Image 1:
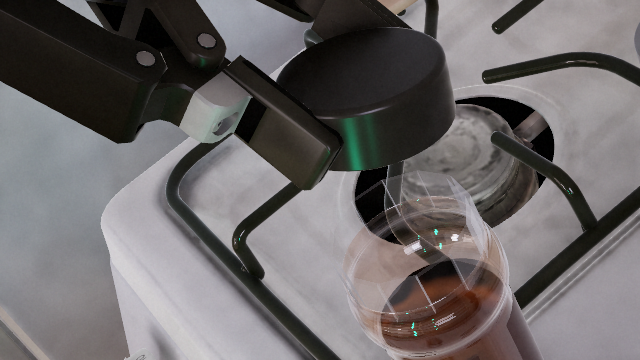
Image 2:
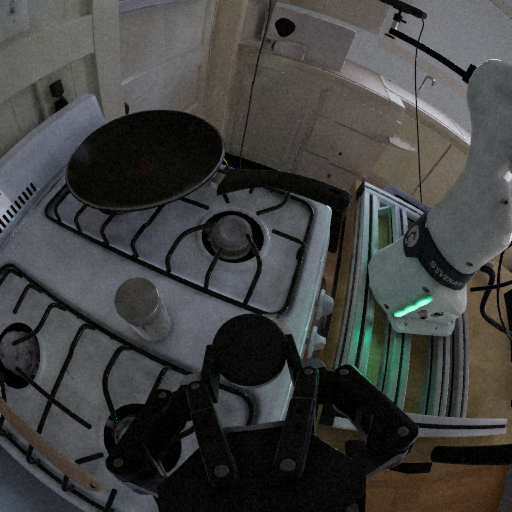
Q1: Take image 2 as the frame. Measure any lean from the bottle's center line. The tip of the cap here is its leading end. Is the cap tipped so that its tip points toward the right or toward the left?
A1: Its tip points toward the right.
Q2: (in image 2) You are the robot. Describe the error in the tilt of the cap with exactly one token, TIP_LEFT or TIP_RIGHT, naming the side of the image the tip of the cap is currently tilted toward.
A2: TIP_RIGHT
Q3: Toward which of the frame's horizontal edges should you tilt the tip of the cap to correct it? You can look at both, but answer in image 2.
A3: Toward the top edge
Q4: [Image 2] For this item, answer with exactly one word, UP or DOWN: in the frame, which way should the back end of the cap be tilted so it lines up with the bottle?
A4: DOWN
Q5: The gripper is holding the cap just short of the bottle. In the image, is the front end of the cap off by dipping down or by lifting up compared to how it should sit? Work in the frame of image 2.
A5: down
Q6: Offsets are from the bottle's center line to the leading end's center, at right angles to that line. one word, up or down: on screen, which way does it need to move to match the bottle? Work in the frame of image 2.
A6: up
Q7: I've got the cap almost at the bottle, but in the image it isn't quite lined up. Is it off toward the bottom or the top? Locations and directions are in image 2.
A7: bottom
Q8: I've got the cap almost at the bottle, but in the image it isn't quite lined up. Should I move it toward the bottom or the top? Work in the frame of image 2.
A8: top
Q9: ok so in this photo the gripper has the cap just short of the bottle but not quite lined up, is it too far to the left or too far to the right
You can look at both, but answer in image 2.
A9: too far to the left
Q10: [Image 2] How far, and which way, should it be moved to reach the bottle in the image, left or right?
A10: 20.7 mm right
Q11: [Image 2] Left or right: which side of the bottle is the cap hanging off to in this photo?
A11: left
